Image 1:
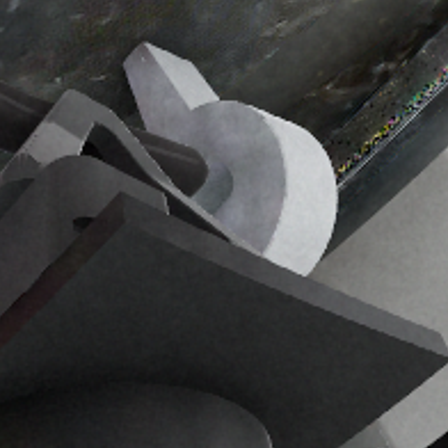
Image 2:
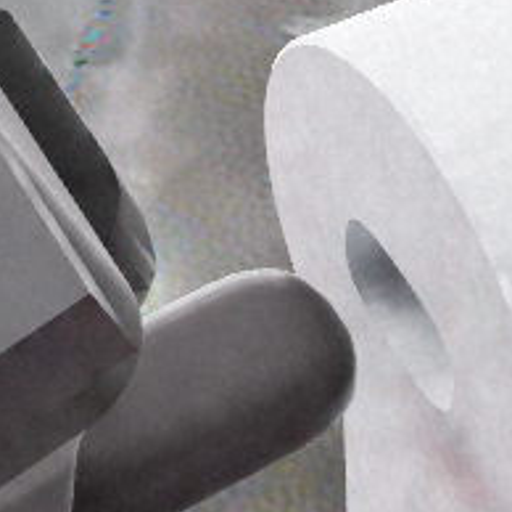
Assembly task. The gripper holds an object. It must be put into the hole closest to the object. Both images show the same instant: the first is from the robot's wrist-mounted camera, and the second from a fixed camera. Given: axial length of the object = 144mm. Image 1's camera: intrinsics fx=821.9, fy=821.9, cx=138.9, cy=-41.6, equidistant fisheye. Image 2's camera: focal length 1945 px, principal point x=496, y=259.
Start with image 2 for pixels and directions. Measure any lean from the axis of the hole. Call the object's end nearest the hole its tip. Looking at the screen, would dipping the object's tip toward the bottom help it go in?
Yes
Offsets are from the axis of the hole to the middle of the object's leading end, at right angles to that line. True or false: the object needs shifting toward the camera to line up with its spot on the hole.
True
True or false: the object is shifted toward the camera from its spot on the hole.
False
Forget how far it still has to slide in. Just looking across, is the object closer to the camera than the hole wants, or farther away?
farther away
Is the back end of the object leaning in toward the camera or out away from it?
away
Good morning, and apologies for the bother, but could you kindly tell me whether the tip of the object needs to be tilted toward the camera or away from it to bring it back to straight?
Away
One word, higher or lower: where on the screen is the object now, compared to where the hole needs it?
higher
